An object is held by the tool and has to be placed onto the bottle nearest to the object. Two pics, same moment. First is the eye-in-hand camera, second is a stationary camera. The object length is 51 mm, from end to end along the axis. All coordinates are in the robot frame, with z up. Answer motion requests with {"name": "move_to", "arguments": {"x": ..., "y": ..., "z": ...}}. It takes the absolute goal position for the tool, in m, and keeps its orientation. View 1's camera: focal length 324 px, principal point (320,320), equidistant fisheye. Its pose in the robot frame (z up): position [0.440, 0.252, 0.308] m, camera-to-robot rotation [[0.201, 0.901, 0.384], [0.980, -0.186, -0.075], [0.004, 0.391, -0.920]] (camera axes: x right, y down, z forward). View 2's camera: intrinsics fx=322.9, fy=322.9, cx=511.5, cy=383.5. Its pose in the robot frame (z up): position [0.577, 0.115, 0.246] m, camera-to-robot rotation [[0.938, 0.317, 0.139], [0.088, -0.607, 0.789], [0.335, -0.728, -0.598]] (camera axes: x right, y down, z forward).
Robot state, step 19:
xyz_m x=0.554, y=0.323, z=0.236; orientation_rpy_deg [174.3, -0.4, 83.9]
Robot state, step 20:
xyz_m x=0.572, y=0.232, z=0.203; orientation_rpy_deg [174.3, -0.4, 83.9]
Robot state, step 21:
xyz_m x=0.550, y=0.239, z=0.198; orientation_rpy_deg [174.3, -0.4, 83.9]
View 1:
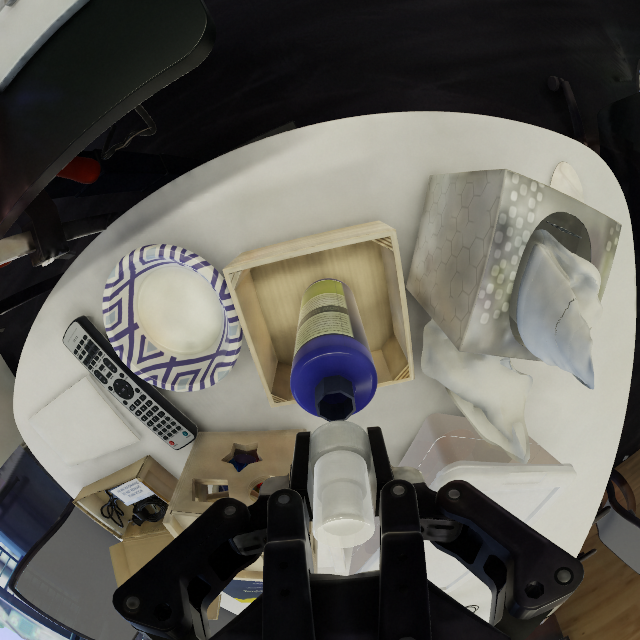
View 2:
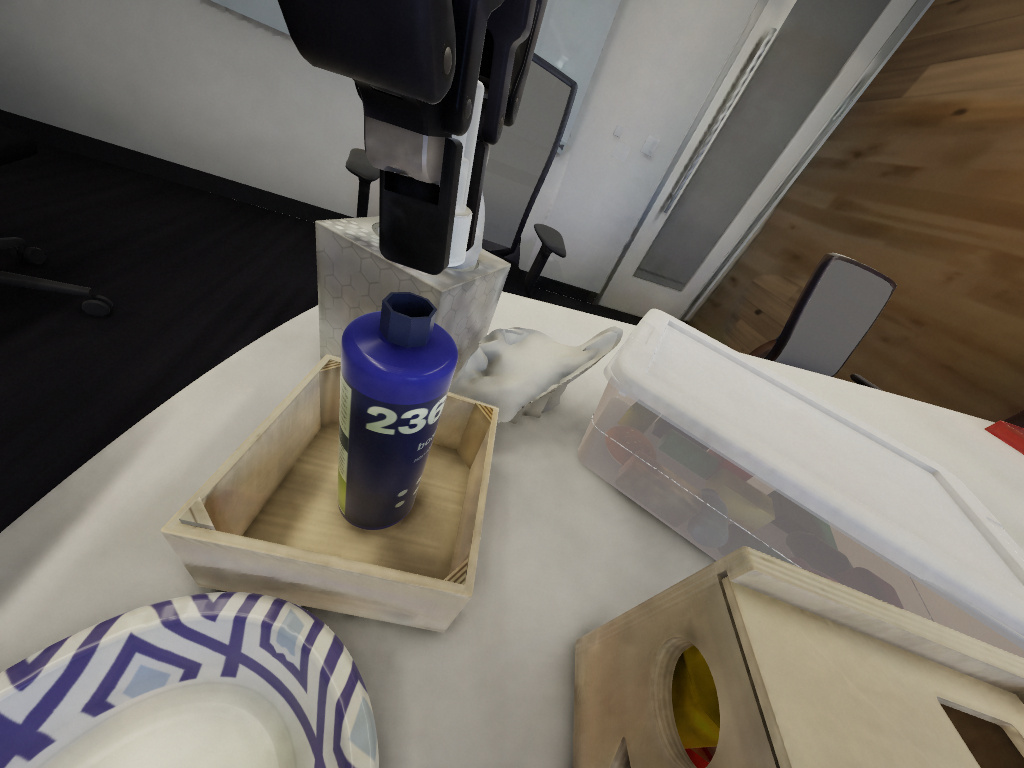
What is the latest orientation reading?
[174.3, -0.4, 83.9]
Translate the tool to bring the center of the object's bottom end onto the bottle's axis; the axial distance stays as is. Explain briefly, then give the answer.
Now at x=0.550, y=0.239, z=0.198
Move by x=-0.003, y=0.000, z=0.000
x: 0.550 - 0.003 = 0.547
y: 0.239 + 0.000 = 0.239
z: 0.198 + 0.000 = 0.198
So: {"name": "move_to", "arguments": {"x": 0.547, "y": 0.239, "z": 0.198}}
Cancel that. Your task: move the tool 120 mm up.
{"name": "move_to", "arguments": {"x": 0.550, "y": 0.239, "z": 0.318}}
